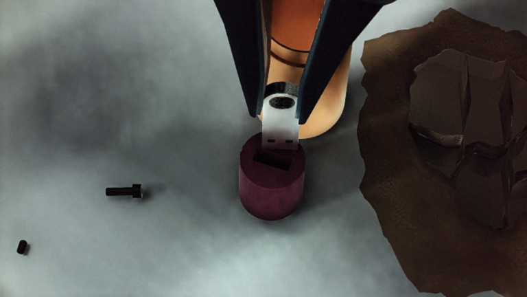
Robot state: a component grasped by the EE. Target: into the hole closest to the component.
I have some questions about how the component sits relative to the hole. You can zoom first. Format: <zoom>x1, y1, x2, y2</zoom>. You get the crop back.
<zoom>220, 50, 350, 180</zoom>
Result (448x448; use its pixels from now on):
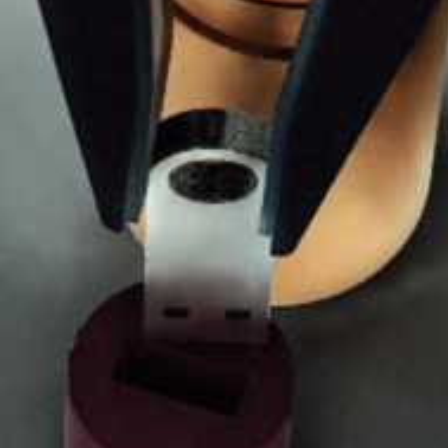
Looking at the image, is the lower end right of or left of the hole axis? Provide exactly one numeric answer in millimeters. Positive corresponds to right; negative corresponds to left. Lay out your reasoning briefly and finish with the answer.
Lower end at (205,322), hole at (180,376)
Gap along the axis ≈ 1.7 mm
Pushed straight in, it lands at (205,330)
Its miss has a component of 21.4 px right
Scale that way ≈ 10.17 px/mm
Offset = 21.4 / 10.17 = 2.1 mm
Answer: 2.1
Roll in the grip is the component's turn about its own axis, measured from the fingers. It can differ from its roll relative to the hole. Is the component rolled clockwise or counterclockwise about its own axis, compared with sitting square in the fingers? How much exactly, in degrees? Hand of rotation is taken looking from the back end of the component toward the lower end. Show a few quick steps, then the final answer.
Across its lower end, its midline runs from (143,321) to (267,323)
Square in the fingers, that would run from (144,312) to (266,332)
So it's rolled about 9° counterclockwise
Answer: Counterclockwise, 9°
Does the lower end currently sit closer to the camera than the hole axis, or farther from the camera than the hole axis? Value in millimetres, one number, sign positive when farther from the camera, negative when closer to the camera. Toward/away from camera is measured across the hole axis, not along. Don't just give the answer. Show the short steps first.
Lower end at (205,322), hole at (180,376)
Gap along the axis ≈ 1.7 mm
Pushed straight in, it lands at (205,330)
Its miss has a component of 47.3 px farther from the camera
Scale that way ≈ 9.13 px/mm
Offset = 47.3 / 9.13 = 5.2 mm
Answer: 5.2
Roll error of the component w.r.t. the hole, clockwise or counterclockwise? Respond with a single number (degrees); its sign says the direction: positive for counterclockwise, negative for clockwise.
18
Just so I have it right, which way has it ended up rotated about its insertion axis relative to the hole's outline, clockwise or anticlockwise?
Anticlockwise
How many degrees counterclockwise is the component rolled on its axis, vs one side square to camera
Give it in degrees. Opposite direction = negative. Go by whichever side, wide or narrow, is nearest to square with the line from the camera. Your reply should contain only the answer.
2
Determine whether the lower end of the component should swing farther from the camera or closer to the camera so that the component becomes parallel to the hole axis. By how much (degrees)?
Farther, 1°
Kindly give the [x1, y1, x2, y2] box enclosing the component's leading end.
[143, 301, 267, 344]
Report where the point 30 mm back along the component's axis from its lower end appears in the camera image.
(212,175)
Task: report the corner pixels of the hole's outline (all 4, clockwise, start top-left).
(127,334), (251,373), (234,418), (110,379)
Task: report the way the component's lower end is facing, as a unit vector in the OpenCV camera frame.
[-0.01, 0.46, 0.89]
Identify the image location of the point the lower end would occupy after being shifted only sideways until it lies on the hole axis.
(181,368)
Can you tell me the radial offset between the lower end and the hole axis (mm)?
5.6 mm
